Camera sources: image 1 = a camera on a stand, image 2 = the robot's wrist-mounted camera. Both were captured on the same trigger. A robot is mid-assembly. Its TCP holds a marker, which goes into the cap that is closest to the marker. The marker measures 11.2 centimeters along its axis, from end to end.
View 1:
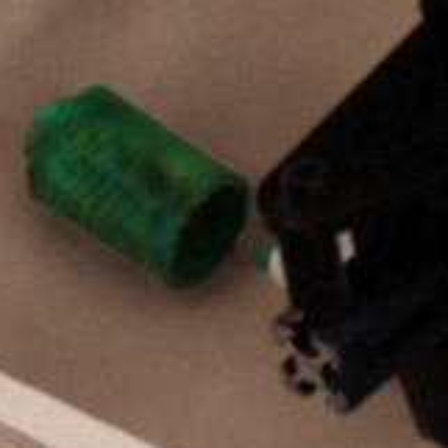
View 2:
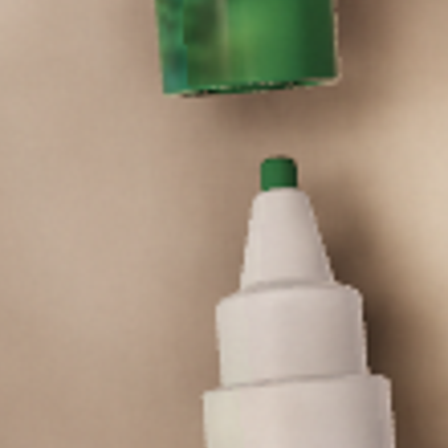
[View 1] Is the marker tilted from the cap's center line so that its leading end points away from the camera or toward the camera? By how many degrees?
16 degrees away
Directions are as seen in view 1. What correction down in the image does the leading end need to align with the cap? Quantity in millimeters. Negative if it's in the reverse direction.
+1.4
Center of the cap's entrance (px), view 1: [208, 233]
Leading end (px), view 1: [261, 254]
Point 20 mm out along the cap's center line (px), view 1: [329, 312]
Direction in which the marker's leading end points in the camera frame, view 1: [-0.70, -0.23, 0.67]
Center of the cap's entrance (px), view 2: [251, 89]
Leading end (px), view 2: [277, 159]
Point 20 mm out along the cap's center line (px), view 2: [269, 292]
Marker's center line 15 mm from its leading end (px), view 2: [289, 312]
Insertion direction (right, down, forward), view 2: [-0.07, -0.95, -0.31]
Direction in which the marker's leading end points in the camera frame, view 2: [-0.09, -1.00, 0.03]
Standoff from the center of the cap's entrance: 7.1 mm
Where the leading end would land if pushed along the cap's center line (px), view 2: [271, 87]
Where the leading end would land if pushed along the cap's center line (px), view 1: [218, 226]
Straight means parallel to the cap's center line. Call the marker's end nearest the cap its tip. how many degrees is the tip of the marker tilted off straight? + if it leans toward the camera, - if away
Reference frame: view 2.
-19°
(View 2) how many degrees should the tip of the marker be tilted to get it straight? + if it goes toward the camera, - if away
+19°
